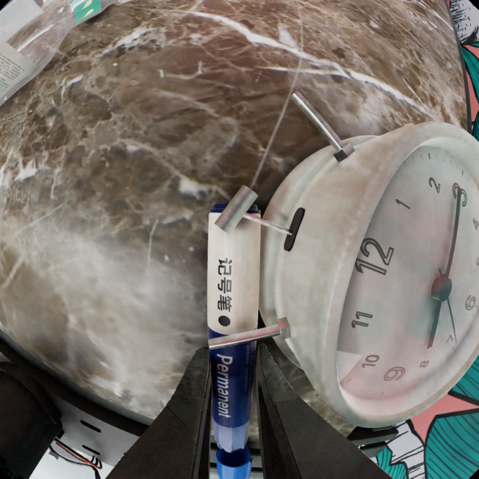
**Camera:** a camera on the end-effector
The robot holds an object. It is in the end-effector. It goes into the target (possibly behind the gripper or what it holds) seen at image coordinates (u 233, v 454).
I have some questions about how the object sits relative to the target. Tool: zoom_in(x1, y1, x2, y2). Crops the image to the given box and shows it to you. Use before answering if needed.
zoom_in(140, 339, 280, 479)
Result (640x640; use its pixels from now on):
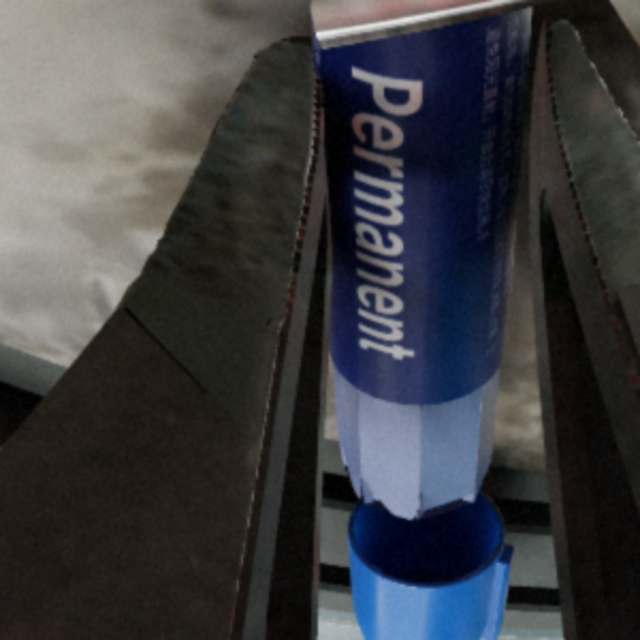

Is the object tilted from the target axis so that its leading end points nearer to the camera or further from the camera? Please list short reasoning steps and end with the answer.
If it were straight, the object would be seen about 36° from end-on
It's seen about 33° from end-on
Its rear end leans 36 - 33 = 3° nearer to the camera, so its leading end points further from the camera
Answer: further

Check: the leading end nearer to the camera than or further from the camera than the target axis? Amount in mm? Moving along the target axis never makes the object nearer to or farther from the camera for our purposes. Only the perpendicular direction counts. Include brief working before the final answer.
Leading end at [416, 464], target at [426, 528]
Gap along the axis ≈ 14.2 mm
Pushed straight in, it lands at [415, 519]
Its miss has a component of 8.8 px further from the camera
Scale that way ≈ 5.5 px/mm
Offset = 8.8 / 5.5 = 1.6 mm
Answer: further, 1.6 mm

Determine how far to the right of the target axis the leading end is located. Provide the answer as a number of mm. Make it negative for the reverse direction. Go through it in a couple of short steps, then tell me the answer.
Leading end at [416, 464], target at [426, 528]
Gap along the axis ≈ 14.2 mm
Pushed straight in, it lands at [415, 519]
Its miss has a component of 11.9 px to the left
Scale that way ≈ 7.57 px/mm
Offset = 11.9 / 7.57 = 1.6 mm
Answer: -1.6

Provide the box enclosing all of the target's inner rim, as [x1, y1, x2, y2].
[353, 478, 498, 581]

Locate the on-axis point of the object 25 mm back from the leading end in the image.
[418, 354]

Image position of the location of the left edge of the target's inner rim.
[353, 524]

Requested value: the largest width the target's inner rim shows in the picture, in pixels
145 px

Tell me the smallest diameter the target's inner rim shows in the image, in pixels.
104 px

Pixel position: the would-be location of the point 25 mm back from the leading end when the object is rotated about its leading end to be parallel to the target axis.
[420, 346]

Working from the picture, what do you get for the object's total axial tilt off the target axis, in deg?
3°
